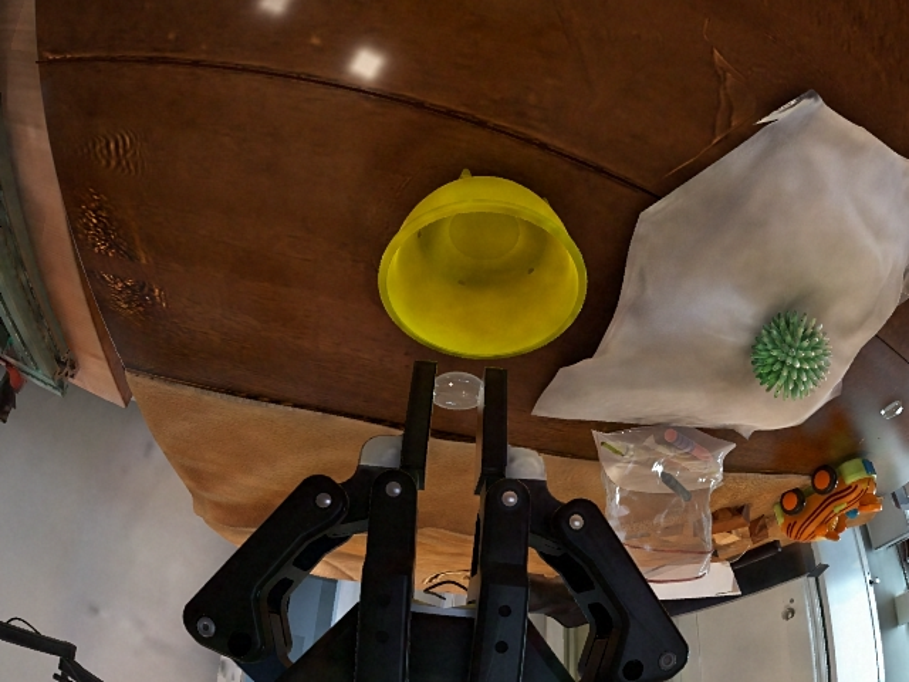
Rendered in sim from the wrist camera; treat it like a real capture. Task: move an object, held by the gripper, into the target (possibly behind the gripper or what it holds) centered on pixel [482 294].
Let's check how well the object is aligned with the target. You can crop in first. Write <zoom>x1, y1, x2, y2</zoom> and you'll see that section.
<zoom>320, 160, 770, 610</zoom>
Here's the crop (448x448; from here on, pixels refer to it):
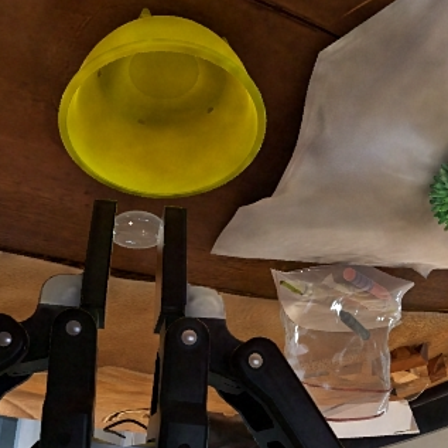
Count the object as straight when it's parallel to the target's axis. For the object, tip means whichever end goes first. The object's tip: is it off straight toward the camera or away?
Toward, by 8°.
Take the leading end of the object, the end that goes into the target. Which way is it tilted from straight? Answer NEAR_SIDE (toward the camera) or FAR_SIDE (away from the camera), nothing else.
NEAR_SIDE
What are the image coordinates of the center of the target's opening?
x=162, y=134
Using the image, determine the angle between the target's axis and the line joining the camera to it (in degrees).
42°
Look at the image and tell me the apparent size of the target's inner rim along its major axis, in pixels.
192 px
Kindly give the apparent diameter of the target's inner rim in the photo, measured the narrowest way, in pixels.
142 px
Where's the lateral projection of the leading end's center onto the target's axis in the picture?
x=162, y=143
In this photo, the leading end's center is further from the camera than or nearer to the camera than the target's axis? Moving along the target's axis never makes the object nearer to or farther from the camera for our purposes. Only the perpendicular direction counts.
Further
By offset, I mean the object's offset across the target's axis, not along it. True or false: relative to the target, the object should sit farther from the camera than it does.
False
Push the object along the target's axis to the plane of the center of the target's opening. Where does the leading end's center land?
x=138, y=207
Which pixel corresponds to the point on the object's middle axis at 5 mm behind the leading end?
x=137, y=229
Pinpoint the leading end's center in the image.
x=137, y=216
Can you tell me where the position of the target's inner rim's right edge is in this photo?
x=256, y=138
